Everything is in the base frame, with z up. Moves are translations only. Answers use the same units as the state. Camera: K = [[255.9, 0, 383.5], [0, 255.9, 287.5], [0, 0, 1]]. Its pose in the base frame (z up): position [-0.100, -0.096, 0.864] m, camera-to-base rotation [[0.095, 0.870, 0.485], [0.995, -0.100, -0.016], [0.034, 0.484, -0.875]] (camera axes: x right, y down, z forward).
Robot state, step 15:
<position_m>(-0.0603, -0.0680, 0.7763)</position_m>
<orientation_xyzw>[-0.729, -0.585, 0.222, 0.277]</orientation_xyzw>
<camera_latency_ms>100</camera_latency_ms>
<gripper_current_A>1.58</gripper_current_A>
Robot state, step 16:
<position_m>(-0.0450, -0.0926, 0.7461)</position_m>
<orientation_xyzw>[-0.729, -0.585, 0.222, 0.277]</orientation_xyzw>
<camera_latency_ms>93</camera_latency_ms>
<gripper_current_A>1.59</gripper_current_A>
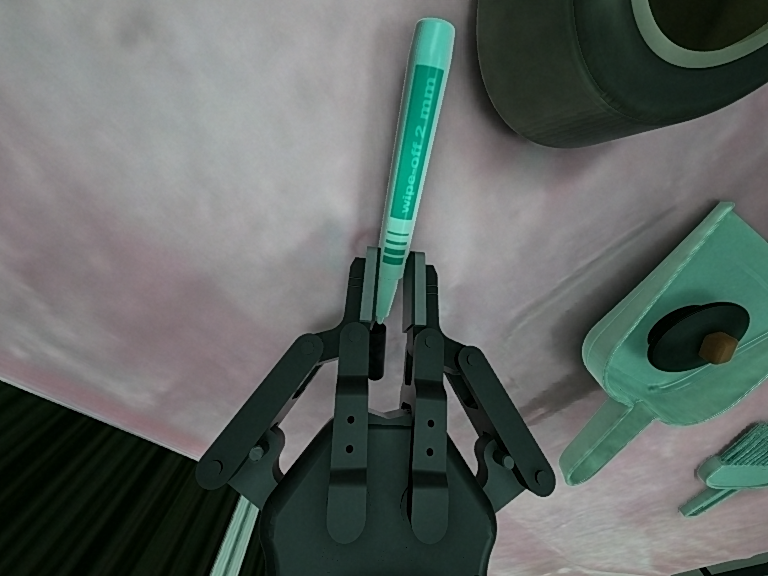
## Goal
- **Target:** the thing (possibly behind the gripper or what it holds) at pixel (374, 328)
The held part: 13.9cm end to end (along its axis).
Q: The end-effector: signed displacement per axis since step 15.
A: (0.0153, -0.0246, -0.0302)
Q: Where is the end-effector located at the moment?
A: (-0.0450, -0.0926, 0.7461)
